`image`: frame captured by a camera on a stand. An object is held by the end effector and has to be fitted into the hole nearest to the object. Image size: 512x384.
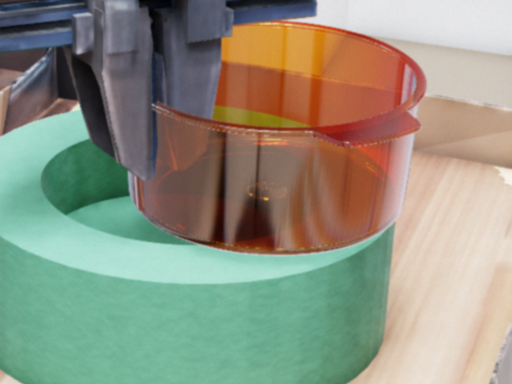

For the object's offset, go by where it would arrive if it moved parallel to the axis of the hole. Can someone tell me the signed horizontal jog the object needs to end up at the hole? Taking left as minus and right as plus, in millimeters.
-25 mm

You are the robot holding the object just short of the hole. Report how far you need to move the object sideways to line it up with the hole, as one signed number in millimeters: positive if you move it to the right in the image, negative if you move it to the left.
-25 mm

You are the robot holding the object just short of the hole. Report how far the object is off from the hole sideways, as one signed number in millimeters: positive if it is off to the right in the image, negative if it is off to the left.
+25 mm

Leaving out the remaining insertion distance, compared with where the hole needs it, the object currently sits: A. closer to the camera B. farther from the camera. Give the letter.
A
